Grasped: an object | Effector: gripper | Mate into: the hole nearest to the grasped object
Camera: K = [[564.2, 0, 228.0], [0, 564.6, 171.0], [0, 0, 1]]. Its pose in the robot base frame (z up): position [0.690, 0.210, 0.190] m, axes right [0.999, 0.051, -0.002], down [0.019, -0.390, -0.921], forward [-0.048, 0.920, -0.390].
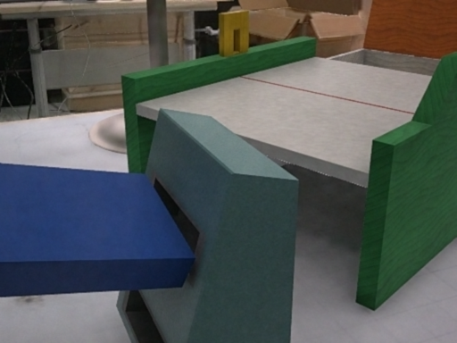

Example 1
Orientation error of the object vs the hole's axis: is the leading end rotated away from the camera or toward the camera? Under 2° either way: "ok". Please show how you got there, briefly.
If it were straight, the object would be seen about 69° from end-on
It's seen about 61° from end-on
Its back end leans 69 - 61 = 8° toward the camera, so its leading end points away from the camera
Final answer: Away
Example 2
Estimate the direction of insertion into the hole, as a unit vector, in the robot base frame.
[0.86, 0.43, -0.27]
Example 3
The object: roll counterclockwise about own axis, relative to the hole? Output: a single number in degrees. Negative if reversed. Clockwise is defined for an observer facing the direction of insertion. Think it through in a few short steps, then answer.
Across its leading end, its midline runs from [156, 241] to [169, 212]
Matched to the hole, that would run from [158, 243] to [167, 210]
So it's rolled about 13° clockwise
Final answer: -13
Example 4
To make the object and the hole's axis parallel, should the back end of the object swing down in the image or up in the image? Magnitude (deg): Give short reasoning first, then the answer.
Leading end at [163, 227]
50 mm back along its center line: [26, 224]
If it were straight, that would be at [22, 219]
The difference has a component of 5.3 px down in the image
At about 3.08 px/mm, that's 5.3 / 3.08 = 1.7 mm
Its back end leans asin(1.7 / 50) = 2° that way, so its leading end points up in the image
Final answer: Up, 2°
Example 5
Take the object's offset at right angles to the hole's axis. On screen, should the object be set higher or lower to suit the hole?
higher
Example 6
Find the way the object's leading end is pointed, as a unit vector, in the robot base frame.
[0.78, 0.55, -0.29]
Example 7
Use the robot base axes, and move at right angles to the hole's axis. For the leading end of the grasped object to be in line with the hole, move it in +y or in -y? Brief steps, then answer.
Move down in the image ≈ -2.0 mm, along [-0.04, -0.48, -0.88]
Move away from the camera ≈ 6.1 mm, along [-0.51, 0.76, -0.40]
y: -2.0 × -0.48 + 6.1 × 0.76 = 5.6 mm
Final answer: +y
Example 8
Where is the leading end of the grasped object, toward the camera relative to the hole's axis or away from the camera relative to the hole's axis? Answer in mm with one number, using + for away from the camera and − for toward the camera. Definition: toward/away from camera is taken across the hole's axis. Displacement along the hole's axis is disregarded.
-6.1
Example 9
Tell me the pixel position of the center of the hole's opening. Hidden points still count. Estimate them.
[170, 222]
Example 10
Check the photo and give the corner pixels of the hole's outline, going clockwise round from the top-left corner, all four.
[155, 177], [199, 232], [188, 276], [147, 213]
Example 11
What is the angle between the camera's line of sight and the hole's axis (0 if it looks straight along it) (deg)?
68°
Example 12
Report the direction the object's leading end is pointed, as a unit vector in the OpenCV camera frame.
[0.81, 0.07, 0.58]
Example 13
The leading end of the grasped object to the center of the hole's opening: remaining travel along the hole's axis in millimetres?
5.3 mm
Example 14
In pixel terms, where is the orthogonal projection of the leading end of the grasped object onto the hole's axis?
[157, 221]
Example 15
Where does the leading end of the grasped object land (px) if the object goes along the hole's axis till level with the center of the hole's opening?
[176, 227]
